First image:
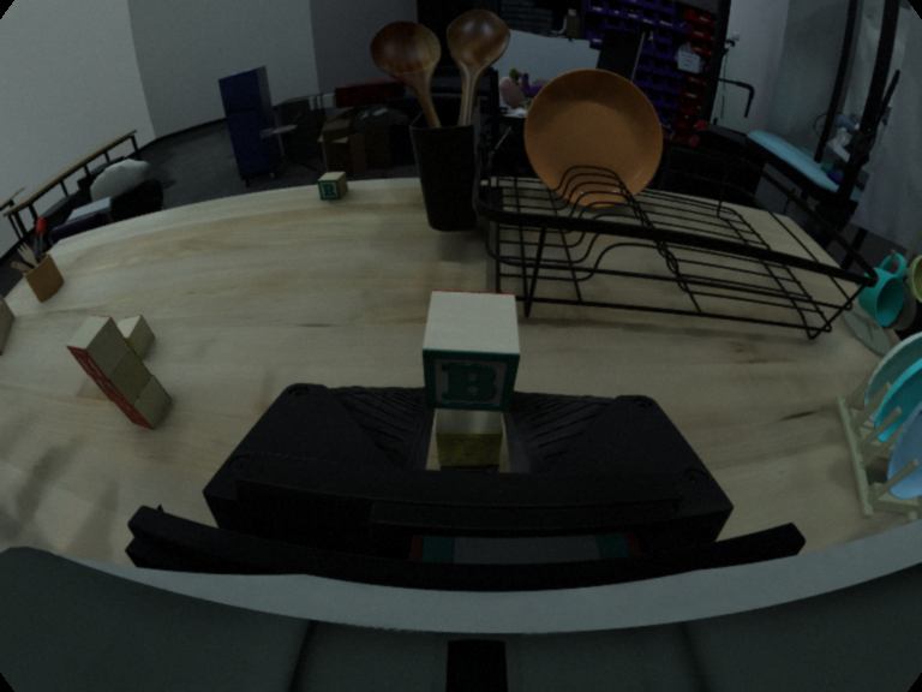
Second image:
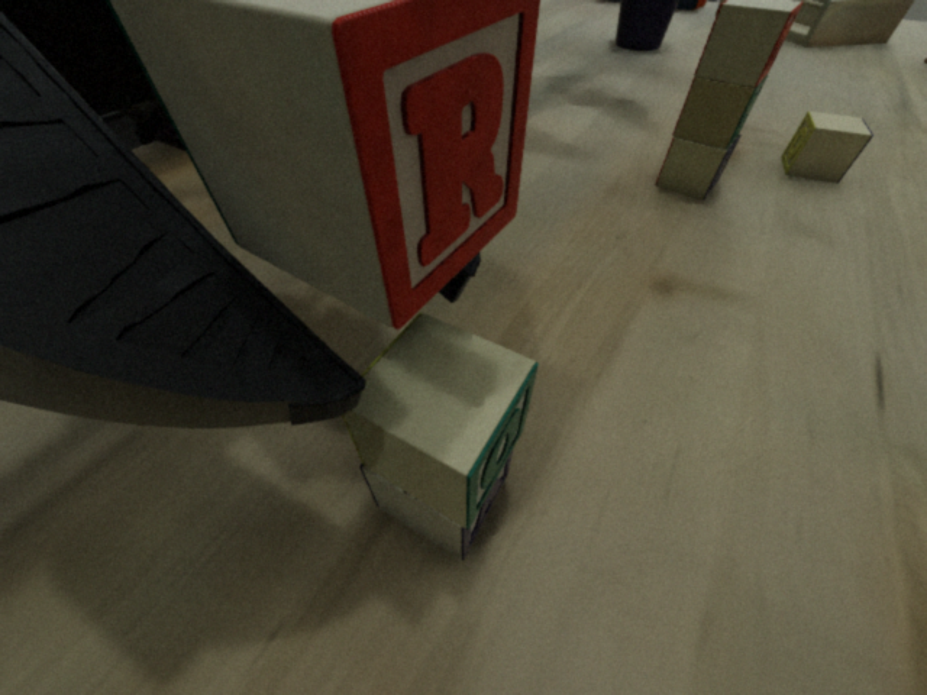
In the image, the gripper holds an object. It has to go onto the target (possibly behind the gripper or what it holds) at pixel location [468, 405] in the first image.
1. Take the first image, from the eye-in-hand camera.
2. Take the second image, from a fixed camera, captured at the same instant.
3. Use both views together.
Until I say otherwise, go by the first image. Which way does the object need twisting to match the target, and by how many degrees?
Counterclockwise, 3°

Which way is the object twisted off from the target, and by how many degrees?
Clockwise, 3°

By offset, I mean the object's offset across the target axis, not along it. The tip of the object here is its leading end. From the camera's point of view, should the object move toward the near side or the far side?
Toward the far side.

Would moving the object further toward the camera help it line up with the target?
No
